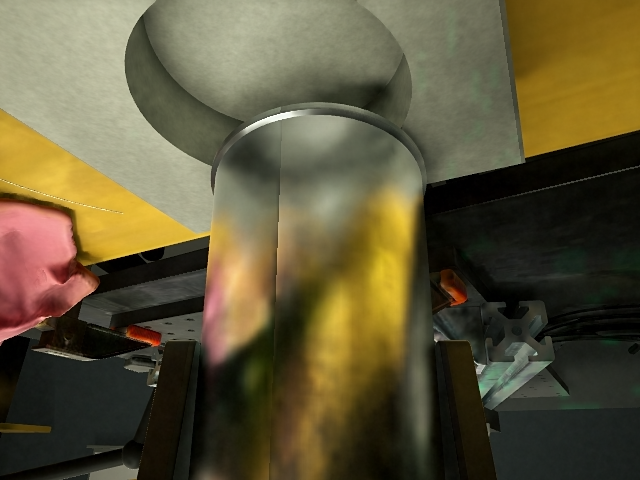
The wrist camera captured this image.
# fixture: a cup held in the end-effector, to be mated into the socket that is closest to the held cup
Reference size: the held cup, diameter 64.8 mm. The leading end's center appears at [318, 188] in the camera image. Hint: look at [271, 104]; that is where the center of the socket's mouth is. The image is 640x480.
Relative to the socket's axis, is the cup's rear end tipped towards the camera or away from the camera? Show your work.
If it were straight, the cup would be seen about 58° from end-on
It's seen about 48° from end-on
Its rear end leans 58 - 48 = 10° towards the camera, so its leading end points away from the camera
Answer: Towards
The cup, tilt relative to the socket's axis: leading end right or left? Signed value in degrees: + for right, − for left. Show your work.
Leading end at [318, 188]
50 mm back along its center line: [316, 342]
If it were straight, that would be at [313, 352]
The difference has a component of 1.1 px right
At about 3.96 px/mm, that's 1.1 / 3.96 = 0.3 mm
Its rear end leans asin(0.3 / 50) = 0° that way
Answer: 0
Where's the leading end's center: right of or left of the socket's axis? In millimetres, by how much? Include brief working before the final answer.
Leading end at [318, 188], socket at [271, 104]
Gap along the axis ≈ 6.1 mm
Pushed straight in, it lands at [319, 172]
Its miss has a component of 50.8 px right
Scale that way ≈ 3.53 px/mm
Offset = 50.8 / 3.53 = 14.4 mm
Answer: 14.4 mm right
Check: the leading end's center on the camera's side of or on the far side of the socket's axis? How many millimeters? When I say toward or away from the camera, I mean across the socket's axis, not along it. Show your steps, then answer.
Leading end at [318, 188], socket at [271, 104]
Gap along the axis ≈ 6.1 mm
Pushed straight in, it lands at [319, 172]
Its miss has a component of 63.9 px away from the camera
Scale that way ≈ 2.21 px/mm
Offset = 63.9 / 2.21 = 28.9 mm
Answer: 28.9 mm to the far side
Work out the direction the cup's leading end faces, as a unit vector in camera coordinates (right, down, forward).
[0.01, -0.82, 0.58]
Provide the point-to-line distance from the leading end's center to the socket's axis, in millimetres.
32.3
